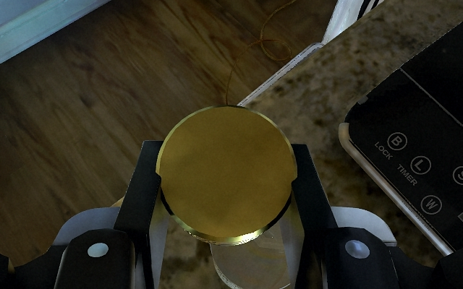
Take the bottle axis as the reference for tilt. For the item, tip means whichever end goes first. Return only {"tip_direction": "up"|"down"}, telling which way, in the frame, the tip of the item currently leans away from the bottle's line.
{"tip_direction": "up"}
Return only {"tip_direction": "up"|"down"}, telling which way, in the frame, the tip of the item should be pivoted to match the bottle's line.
{"tip_direction": "down"}
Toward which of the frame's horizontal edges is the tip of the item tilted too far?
Toward the top edge
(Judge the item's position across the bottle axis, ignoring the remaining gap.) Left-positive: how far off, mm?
20.0 mm
